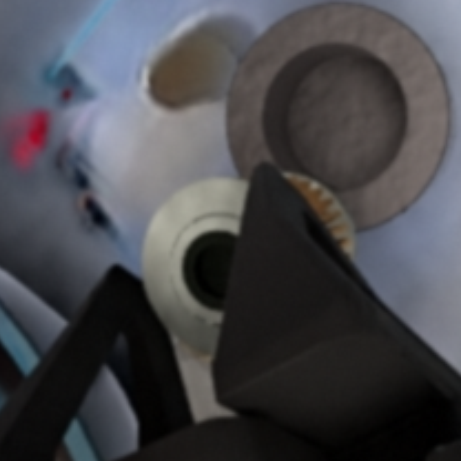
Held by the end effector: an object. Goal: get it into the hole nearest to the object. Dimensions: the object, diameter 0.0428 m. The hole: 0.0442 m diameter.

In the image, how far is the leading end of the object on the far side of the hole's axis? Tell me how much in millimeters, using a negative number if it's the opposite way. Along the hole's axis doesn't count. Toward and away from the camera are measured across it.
18

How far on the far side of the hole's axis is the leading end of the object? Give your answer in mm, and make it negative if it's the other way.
18

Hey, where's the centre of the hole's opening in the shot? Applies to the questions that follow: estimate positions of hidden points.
(332, 117)

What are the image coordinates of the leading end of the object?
(285, 244)

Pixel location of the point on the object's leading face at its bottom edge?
(293, 315)

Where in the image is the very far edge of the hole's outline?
(262, 127)

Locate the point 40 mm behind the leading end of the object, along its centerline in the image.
(235, 264)

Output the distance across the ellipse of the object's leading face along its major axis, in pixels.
144 px

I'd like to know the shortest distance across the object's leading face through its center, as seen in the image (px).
136 px

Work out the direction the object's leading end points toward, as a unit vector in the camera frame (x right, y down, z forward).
[0.38, 0.08, 0.92]

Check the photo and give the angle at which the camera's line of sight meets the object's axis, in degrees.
19°

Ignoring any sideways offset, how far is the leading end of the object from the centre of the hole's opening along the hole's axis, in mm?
Can't tell exactly from nearly end-on: about 0 to 13 mm. A side view would help.

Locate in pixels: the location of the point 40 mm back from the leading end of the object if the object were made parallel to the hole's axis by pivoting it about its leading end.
(233, 264)

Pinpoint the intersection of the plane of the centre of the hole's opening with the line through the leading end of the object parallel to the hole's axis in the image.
(287, 243)

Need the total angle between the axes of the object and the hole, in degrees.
1°
